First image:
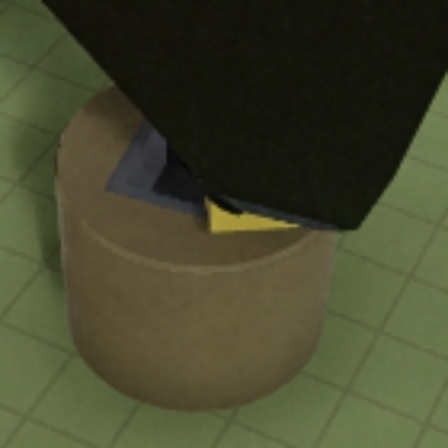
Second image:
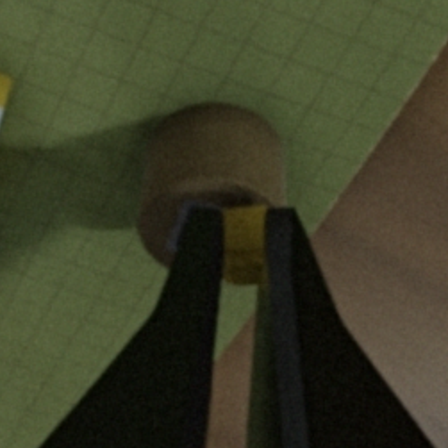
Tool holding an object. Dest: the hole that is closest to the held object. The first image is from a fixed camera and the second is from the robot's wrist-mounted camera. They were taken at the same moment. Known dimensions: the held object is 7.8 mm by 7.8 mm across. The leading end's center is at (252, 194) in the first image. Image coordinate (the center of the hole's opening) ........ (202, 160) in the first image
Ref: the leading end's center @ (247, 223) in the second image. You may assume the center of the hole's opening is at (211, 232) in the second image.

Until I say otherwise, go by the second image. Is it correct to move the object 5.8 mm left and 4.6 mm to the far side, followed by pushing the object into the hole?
Not yet. Turn the object 26° clockwise, as seen from its back end. Then make that move, and slide it straight in.

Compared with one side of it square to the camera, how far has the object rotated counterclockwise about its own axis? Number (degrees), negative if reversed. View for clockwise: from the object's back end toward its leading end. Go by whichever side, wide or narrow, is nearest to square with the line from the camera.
10
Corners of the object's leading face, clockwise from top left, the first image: (200, 164), (291, 160), (306, 226), (210, 232)
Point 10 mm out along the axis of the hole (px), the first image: (204, 72)
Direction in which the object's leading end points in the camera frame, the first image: [-0.13, 0.65, 0.75]
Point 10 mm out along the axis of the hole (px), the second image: (209, 276)
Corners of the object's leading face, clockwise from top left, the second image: (219, 209), (267, 204), (274, 237), (227, 242)
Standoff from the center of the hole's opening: 2.2 mm
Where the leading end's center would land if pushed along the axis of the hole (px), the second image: (247, 214)
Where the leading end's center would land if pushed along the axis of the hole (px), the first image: (251, 212)
